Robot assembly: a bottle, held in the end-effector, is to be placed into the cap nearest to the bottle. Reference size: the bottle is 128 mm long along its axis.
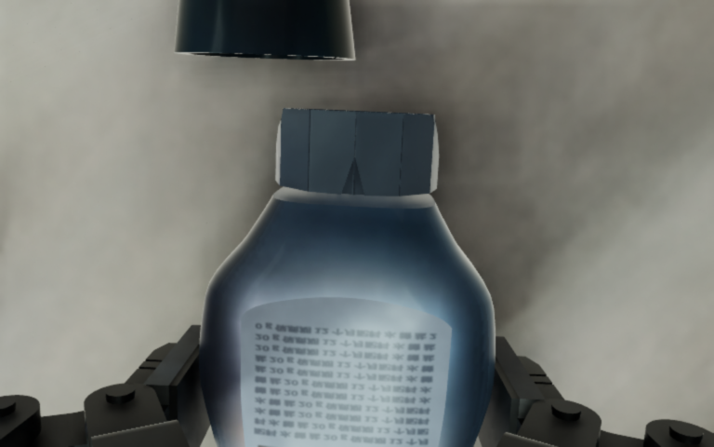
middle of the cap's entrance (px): (267, 56)
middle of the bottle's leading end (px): (359, 110)
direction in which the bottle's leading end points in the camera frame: [0.05, -0.98, -0.19]
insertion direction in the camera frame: [0.03, -0.97, -0.24]
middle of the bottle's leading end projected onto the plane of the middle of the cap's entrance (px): (360, 58)
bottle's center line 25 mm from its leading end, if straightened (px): (355, 223)

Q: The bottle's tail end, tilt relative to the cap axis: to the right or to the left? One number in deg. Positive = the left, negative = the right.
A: +1

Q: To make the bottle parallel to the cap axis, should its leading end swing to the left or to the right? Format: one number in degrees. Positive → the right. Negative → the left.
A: -1

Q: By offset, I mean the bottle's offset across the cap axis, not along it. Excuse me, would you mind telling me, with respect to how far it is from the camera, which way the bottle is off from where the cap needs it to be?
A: Too near the camera

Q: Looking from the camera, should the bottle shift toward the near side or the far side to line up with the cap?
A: Far side

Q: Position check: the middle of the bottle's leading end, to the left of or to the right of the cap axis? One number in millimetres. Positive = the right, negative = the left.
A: +20

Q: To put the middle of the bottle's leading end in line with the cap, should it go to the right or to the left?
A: left
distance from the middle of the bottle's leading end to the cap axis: 23 mm
